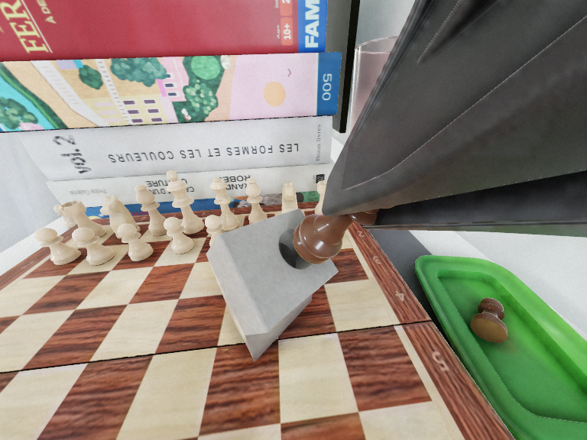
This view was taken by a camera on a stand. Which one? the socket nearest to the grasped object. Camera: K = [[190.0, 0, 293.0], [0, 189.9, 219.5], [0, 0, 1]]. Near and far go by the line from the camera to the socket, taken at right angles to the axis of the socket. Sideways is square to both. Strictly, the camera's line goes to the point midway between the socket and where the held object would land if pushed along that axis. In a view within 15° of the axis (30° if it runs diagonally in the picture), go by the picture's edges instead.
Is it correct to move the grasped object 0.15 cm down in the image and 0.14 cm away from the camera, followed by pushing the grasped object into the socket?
Not yet. That move goes the wrong way. Swing the grasped object's tail end 5° down in the image and 4° away from the camera, pivoting on its leading end. Shift the grasped object 0.15 cm up in the image and 0.14 cm away from the camera. Then push it straight in.
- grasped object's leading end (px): [312, 242]
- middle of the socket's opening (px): [297, 248]
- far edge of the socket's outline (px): [310, 239]
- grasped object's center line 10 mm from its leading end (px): [326, 230]
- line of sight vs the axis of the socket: 41°
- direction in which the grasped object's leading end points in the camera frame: [-0.44, 0.52, 0.73]
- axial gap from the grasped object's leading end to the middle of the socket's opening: 1.05 cm
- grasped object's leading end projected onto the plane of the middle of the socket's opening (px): [297, 252]
